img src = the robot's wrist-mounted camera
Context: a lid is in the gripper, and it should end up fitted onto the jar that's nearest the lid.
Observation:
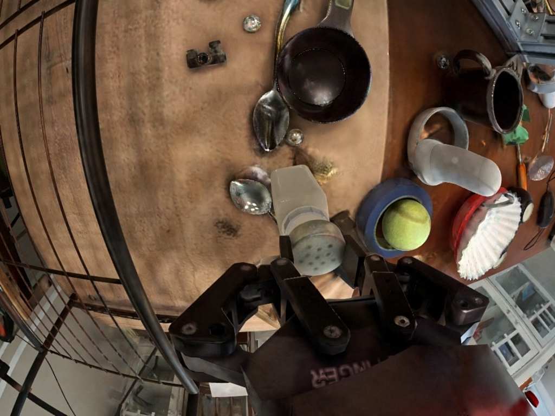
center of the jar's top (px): (308, 232)
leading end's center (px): (314, 241)
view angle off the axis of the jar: 35°
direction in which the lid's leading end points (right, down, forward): [-0.05, -0.53, 0.85]
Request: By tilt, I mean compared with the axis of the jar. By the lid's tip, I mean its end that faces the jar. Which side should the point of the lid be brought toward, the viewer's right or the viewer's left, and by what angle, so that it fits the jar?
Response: The viewer's left, 3°
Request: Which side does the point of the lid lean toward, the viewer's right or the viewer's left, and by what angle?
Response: The viewer's right, 3°
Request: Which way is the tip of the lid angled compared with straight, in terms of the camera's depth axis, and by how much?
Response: Toward the camera, 4°
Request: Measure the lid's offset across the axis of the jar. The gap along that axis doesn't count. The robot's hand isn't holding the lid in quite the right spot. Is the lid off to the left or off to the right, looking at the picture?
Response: It's off to the right.
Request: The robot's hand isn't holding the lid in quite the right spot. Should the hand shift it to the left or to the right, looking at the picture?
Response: It should shift it to the left.
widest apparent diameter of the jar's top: 46 px
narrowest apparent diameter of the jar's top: 38 px
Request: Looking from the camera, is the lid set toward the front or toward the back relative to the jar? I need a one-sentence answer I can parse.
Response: It is set toward the back.
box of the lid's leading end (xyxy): [285, 218, 341, 261]
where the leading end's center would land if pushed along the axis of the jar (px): (311, 234)
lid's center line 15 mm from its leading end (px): (317, 255)
